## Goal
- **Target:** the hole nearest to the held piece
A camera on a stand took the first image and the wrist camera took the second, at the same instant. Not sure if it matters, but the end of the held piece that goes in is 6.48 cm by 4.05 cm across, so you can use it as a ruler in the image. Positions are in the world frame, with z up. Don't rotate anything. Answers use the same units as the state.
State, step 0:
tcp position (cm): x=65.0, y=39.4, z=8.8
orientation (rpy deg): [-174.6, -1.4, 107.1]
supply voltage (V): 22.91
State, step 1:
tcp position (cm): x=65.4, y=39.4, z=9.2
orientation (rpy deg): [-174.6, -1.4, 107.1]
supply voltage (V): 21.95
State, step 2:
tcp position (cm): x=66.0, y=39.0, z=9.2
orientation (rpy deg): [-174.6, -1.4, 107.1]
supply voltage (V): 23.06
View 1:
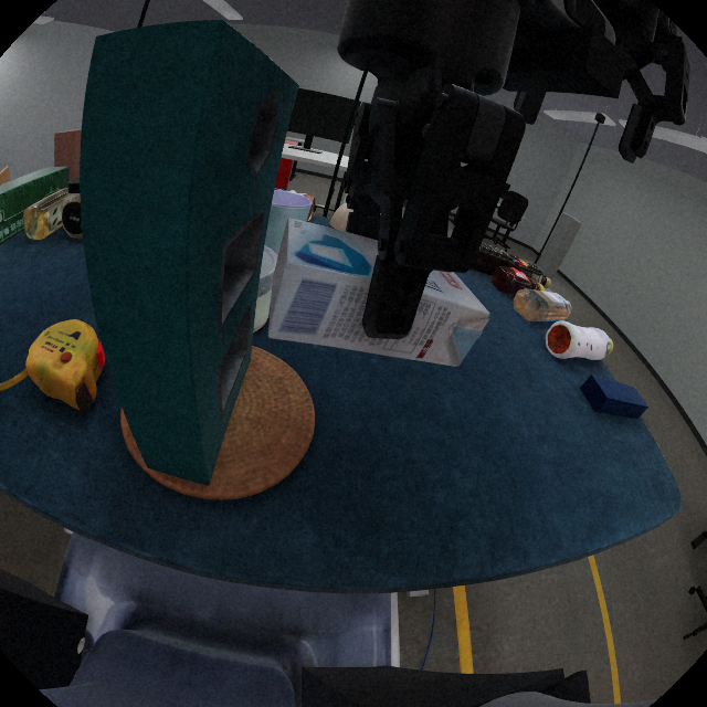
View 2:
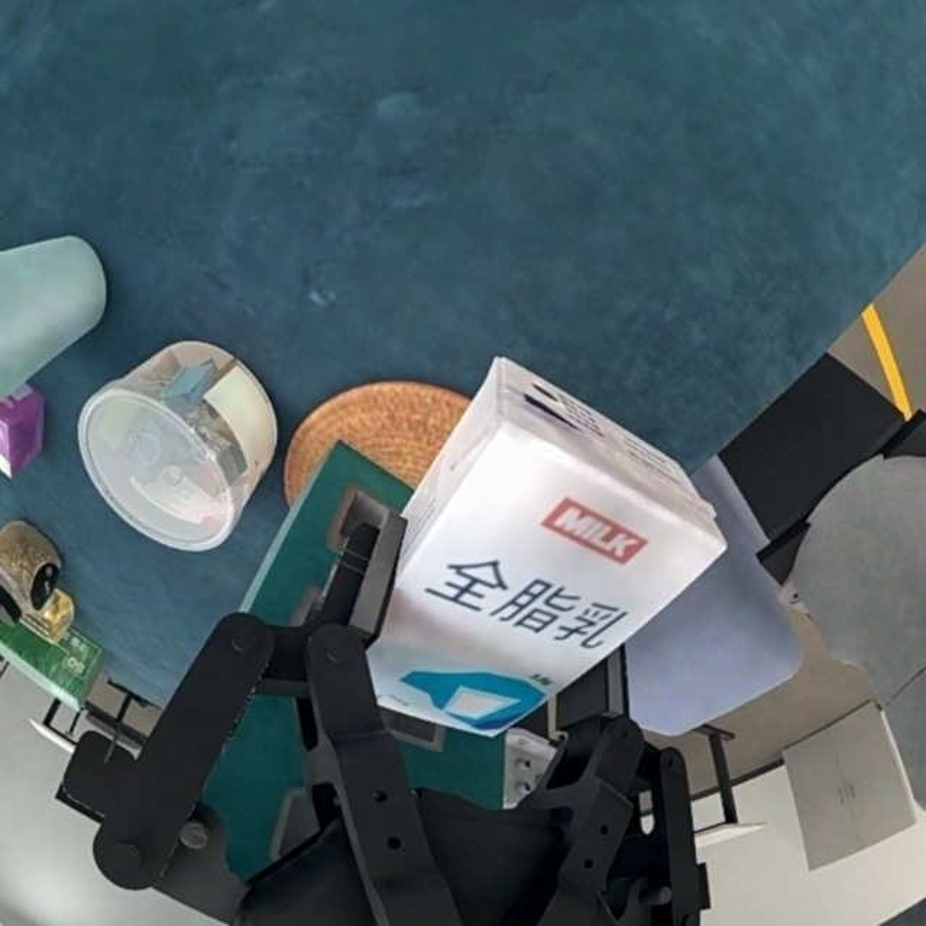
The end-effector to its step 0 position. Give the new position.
x=65.0, y=39.4, z=8.8
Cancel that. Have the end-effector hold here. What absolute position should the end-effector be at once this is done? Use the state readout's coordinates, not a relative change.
x=66.0, y=39.0, z=9.2
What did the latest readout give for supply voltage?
23.06 V
